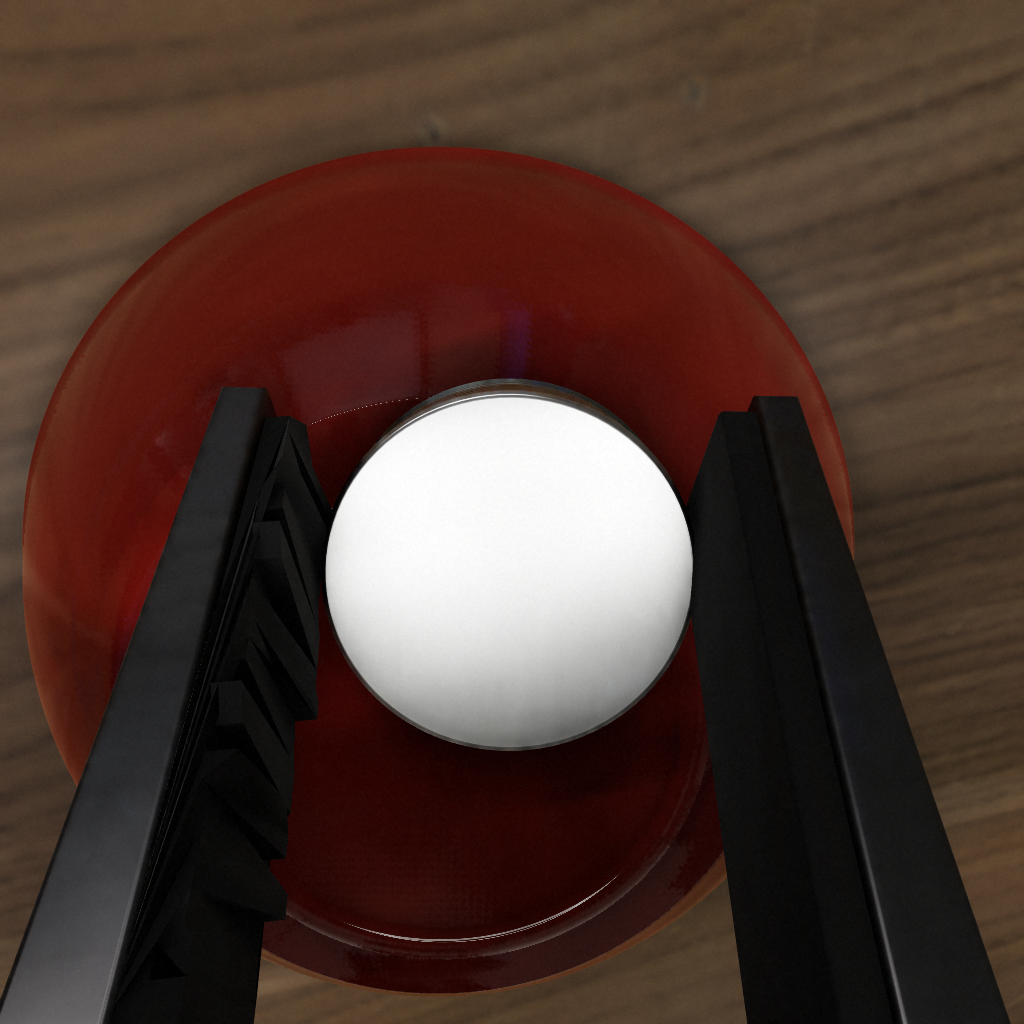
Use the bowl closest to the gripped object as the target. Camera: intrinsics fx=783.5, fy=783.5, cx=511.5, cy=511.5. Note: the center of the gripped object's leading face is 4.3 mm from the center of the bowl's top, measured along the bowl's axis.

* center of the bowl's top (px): x=453, y=738
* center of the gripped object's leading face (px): x=509, y=547
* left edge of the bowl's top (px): x=215, y=758
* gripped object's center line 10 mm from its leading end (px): x=509, y=573
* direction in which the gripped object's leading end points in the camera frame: [-0.01, -0.23, 0.97]
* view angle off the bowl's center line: 31°
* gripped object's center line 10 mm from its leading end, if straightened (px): x=515, y=576
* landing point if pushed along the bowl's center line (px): x=506, y=536

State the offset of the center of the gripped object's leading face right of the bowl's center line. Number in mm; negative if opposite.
8

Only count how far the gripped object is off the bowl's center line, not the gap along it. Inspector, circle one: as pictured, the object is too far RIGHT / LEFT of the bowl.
Right

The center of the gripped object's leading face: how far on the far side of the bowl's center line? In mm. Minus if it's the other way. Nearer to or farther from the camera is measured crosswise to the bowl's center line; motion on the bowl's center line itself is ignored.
-26

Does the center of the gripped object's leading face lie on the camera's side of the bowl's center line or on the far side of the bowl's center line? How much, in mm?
camera's side, 26 mm

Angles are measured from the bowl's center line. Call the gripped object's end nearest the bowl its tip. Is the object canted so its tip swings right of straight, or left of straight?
Right

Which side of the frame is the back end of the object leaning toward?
Left

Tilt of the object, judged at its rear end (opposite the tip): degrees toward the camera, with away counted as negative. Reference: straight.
2°
